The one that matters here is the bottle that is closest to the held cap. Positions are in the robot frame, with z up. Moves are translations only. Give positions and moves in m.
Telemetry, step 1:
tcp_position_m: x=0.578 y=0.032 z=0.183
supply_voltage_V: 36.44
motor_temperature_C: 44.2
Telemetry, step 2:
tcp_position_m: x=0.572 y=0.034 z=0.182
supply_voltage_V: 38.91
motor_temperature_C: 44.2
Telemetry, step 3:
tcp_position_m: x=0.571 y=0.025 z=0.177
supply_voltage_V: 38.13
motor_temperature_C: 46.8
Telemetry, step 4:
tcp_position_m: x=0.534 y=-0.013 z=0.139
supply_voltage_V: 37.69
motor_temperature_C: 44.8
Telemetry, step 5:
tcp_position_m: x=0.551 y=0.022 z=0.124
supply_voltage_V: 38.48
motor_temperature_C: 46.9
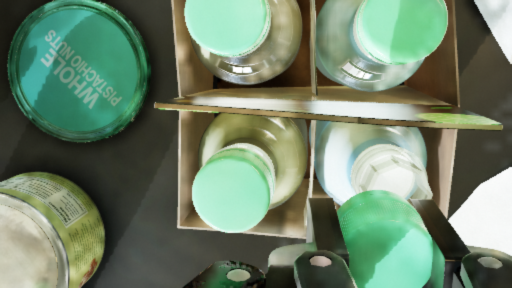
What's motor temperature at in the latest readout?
46.9 C
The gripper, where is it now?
x=0.551 y=0.022 z=0.124
